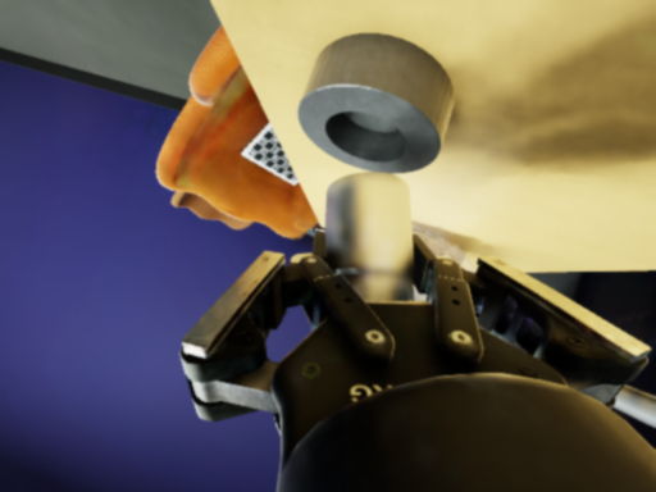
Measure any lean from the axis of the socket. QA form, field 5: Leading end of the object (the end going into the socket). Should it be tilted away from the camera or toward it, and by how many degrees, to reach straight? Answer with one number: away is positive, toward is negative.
-3.7°
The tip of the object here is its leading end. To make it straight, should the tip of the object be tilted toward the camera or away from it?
The tip should be tilted 3.7° toward the camera.
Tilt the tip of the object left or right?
Right
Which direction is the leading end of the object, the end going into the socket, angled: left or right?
left
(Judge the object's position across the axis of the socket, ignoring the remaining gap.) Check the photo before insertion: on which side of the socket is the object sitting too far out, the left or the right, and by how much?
The right, 10.5 mm
